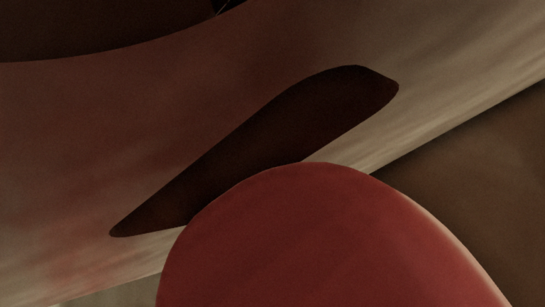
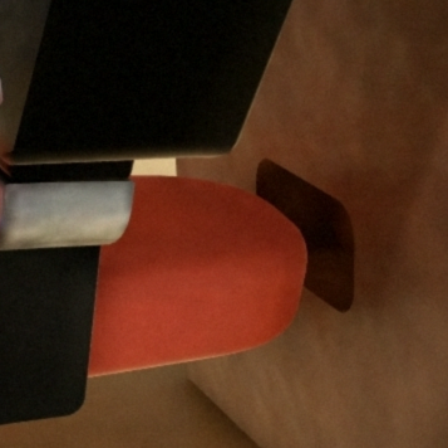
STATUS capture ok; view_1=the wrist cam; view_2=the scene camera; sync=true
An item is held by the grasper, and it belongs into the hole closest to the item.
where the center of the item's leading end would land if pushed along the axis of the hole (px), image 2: [292, 254]

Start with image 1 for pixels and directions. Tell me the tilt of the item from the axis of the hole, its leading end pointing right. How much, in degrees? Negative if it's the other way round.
0
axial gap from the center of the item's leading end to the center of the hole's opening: 2 mm

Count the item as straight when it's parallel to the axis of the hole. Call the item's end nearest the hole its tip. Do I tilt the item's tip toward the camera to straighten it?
Yes.

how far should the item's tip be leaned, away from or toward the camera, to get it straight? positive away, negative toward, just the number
-10°
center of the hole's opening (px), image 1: [244, 170]

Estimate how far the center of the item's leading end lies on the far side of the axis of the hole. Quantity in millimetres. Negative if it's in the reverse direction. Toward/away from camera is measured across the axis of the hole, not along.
+6

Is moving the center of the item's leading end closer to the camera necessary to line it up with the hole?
yes
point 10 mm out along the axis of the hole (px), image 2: [245, 243]
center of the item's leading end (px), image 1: [256, 198]
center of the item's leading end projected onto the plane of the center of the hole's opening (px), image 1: [249, 183]
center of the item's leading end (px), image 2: [281, 256]
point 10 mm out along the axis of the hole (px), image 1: [281, 258]
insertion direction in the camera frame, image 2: [0.89, -0.19, 0.42]
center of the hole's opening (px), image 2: [302, 233]
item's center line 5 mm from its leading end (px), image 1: [271, 235]

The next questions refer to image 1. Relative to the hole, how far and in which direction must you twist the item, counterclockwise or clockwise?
Twist it 10° counterclockwise.

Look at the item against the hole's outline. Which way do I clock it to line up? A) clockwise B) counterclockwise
B

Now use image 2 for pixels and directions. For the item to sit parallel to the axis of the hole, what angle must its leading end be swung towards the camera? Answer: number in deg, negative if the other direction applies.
+8

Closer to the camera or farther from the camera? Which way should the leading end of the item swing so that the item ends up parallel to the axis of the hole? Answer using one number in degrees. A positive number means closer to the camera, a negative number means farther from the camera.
+8
